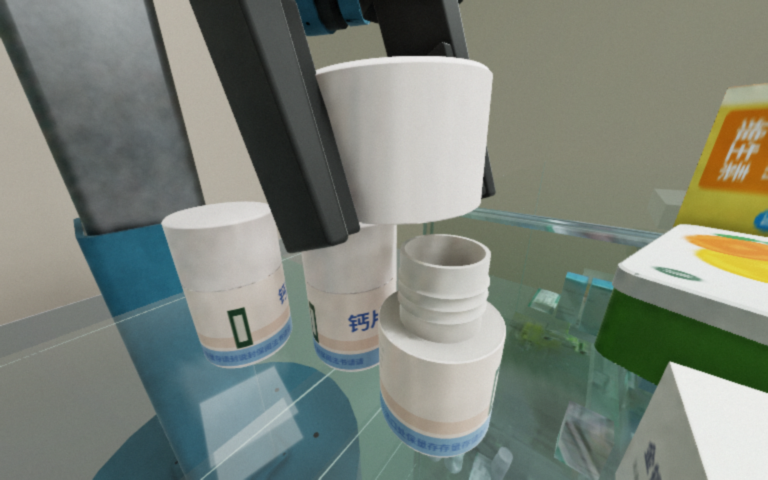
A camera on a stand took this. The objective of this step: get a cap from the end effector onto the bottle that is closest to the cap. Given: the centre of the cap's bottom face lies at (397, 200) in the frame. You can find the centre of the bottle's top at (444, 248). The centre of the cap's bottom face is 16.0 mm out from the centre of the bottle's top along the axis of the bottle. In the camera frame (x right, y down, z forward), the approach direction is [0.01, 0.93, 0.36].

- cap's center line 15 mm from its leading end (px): (395, 137)
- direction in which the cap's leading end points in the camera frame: [0.04, 0.93, 0.37]
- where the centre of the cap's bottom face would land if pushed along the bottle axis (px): (396, 257)
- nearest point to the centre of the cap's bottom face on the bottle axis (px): (448, 195)
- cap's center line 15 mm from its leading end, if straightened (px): (397, 137)
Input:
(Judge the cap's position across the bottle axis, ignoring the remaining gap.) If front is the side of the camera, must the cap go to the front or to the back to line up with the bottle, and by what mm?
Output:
To the back, 8 mm.
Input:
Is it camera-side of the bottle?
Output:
Yes.
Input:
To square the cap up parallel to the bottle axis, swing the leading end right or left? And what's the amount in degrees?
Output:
left, 1°
